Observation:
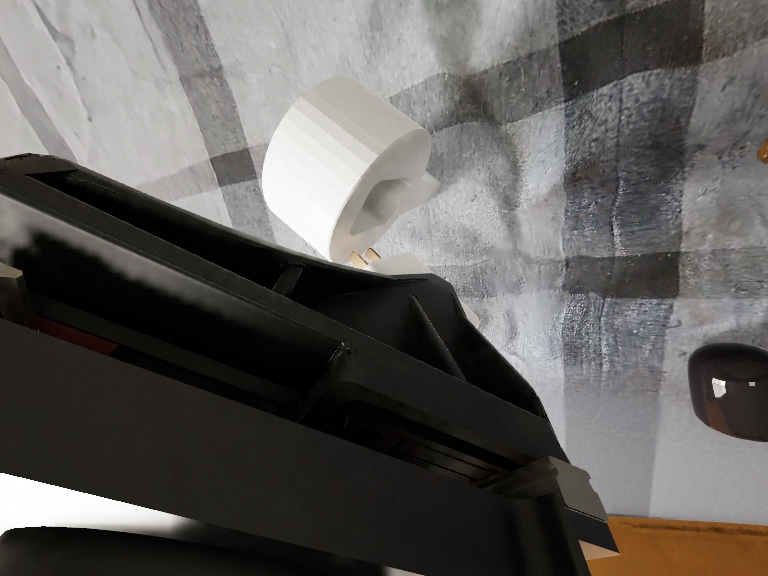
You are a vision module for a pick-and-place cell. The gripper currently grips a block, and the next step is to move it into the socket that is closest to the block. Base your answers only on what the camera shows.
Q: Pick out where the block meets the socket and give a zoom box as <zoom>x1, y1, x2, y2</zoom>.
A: <zoom>230, 110, 500, 380</zoom>
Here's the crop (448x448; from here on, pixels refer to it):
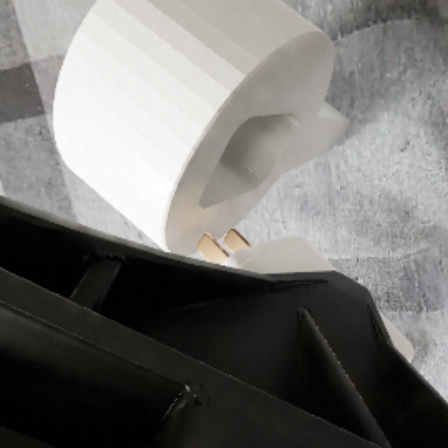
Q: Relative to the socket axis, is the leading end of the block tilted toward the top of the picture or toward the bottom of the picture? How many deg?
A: Up, 5 deg
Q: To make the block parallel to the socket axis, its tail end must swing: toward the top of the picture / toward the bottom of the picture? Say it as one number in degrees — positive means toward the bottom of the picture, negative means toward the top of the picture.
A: -5
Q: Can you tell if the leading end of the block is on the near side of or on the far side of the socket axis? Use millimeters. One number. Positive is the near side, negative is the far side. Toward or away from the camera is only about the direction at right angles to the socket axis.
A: -1.7
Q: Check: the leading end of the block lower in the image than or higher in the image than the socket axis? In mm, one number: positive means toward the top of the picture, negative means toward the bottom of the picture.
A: -24.5
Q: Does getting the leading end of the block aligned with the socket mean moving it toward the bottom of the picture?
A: No
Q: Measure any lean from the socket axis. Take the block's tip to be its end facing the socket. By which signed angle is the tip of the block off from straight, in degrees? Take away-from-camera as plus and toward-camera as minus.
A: +7°
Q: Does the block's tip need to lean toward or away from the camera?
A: It needs to lean toward the camera.
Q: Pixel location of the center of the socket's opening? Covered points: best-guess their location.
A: (253, 158)
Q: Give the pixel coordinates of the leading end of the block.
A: (215, 237)
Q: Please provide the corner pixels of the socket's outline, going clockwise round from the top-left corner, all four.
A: (241, 117), (307, 111), (261, 187), (191, 213)
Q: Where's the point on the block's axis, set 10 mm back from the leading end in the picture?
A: (237, 260)
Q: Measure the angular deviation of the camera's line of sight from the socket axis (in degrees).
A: 72 deg
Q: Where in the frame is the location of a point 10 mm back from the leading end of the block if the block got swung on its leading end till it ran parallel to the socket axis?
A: (240, 258)
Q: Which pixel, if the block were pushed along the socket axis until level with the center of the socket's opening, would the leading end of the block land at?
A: (202, 226)
